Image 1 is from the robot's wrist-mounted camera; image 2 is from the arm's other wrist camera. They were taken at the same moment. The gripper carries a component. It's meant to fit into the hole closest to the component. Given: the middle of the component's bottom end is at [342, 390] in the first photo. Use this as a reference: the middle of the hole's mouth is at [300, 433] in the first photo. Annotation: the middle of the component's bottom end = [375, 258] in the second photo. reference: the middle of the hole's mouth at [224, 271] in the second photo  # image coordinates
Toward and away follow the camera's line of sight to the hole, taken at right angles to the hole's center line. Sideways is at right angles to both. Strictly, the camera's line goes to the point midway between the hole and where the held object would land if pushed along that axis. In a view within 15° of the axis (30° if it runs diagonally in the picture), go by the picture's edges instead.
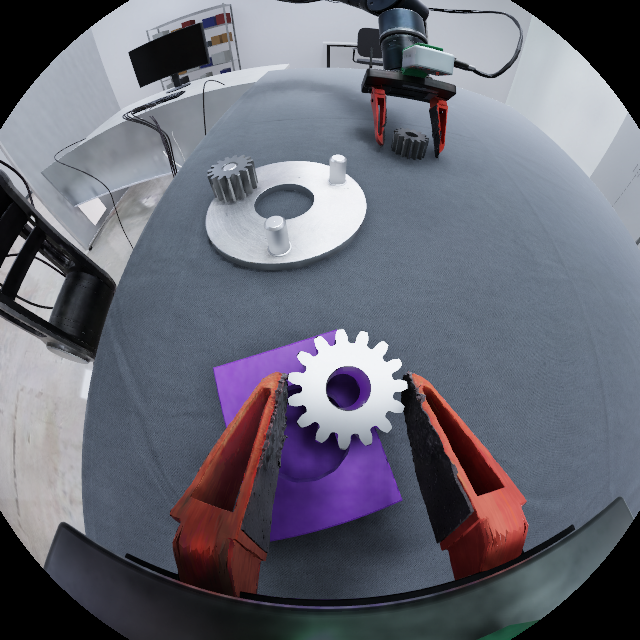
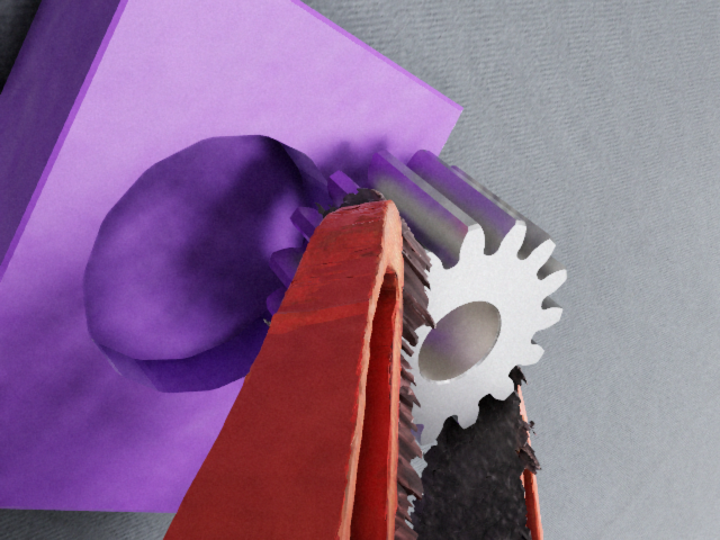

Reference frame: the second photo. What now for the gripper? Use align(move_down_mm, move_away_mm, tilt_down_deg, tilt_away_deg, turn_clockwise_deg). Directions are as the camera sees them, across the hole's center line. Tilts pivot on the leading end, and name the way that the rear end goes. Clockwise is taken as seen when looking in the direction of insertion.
align(17.3, -20.0, -8, 1, 0)
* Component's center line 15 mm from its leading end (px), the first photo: [345, 389]
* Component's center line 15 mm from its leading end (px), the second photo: [422, 305]
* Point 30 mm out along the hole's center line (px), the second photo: [327, 364]
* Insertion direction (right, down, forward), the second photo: [-0.58, -0.42, 0.69]
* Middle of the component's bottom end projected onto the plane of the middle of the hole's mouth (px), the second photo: [356, 245]
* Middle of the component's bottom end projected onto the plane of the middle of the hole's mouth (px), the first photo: [341, 392]
